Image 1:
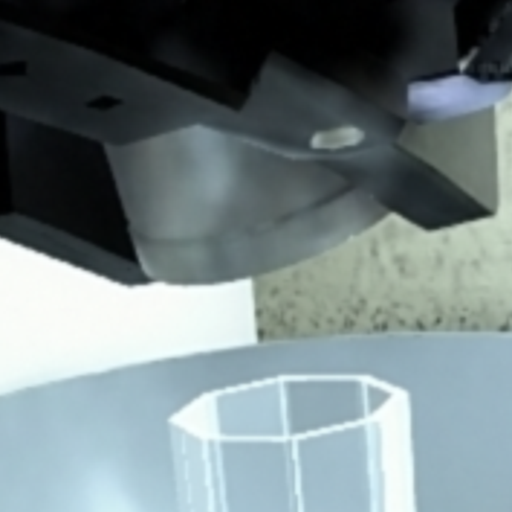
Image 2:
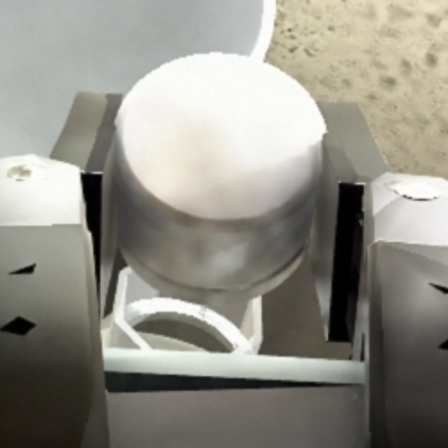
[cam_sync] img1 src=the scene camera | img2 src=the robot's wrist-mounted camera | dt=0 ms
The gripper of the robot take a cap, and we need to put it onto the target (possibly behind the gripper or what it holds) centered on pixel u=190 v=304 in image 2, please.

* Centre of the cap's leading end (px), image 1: (280, 213)
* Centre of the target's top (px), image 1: (287, 405)
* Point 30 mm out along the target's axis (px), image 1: (264, 122)
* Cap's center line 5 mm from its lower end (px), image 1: (267, 169)
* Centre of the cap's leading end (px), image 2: (213, 211)
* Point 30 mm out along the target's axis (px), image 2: (223, 177)
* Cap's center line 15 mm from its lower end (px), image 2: (217, 160)
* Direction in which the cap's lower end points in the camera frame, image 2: [-0.02, 0.59, 0.81]
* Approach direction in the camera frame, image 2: [-0.16, 0.77, 0.62]
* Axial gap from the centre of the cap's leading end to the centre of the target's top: 20.4 mm
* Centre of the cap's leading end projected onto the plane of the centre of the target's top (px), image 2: (191, 294)
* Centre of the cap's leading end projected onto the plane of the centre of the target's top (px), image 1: (295, 399)
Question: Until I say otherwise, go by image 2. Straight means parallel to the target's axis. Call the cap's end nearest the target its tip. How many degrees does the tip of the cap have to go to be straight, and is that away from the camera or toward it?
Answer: 16°, toward the camera
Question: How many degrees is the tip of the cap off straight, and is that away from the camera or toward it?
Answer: 16°, away from the camera
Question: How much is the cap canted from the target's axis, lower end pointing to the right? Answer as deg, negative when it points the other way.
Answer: 5
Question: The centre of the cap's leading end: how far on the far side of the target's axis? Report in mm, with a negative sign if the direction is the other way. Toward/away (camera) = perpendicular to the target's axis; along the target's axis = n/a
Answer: 2.1
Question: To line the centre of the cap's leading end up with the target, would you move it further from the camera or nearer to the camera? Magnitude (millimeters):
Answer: 2.1 mm nearer
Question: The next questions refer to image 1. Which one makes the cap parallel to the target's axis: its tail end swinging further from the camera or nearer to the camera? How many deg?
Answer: 12 degrees further
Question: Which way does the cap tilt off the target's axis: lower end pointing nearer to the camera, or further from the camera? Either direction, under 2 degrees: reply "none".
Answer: Further
